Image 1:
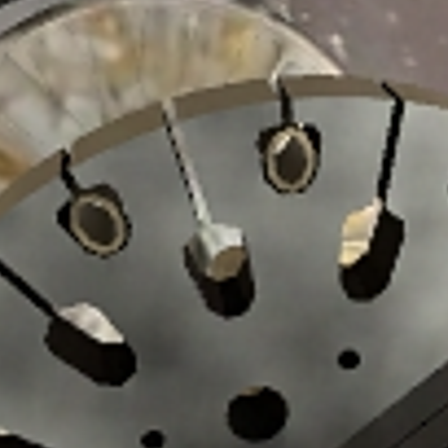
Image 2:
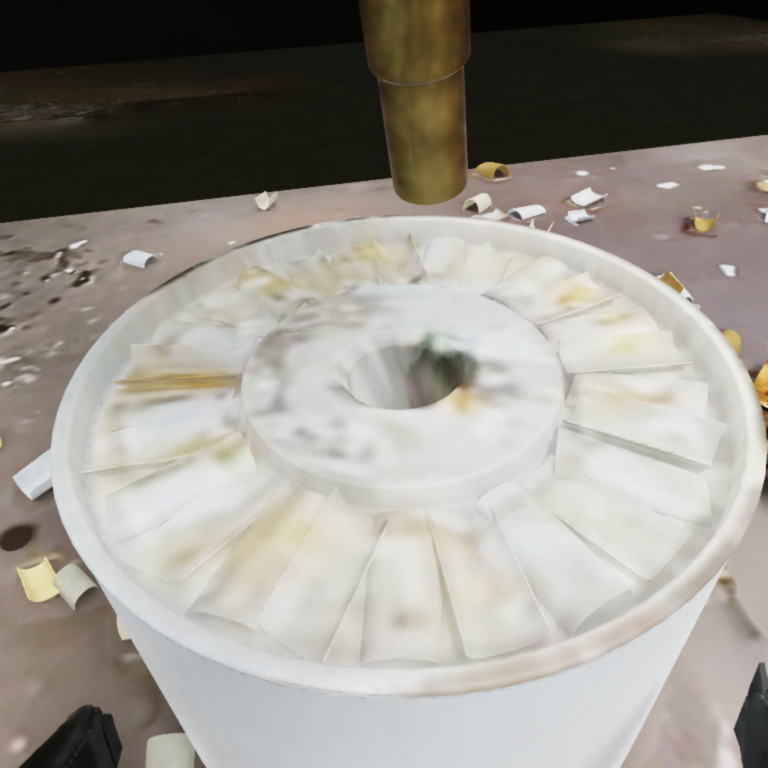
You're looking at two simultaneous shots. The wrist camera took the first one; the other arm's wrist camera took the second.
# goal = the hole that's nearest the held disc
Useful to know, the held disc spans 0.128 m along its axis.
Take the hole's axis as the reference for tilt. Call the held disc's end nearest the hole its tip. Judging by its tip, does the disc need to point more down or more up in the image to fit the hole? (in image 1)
down
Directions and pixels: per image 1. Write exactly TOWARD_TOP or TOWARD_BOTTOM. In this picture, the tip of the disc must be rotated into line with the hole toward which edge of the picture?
TOWARD_BOTTOM
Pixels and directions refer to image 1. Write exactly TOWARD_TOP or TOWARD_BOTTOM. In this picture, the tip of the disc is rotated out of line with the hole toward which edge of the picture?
TOWARD_TOP
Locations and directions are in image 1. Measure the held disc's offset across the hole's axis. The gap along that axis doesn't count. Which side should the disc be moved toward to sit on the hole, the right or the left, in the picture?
left
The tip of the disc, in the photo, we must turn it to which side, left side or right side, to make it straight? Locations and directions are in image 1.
left
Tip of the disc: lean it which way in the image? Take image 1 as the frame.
Left
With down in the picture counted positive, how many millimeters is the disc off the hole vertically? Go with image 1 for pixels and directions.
-4 mm
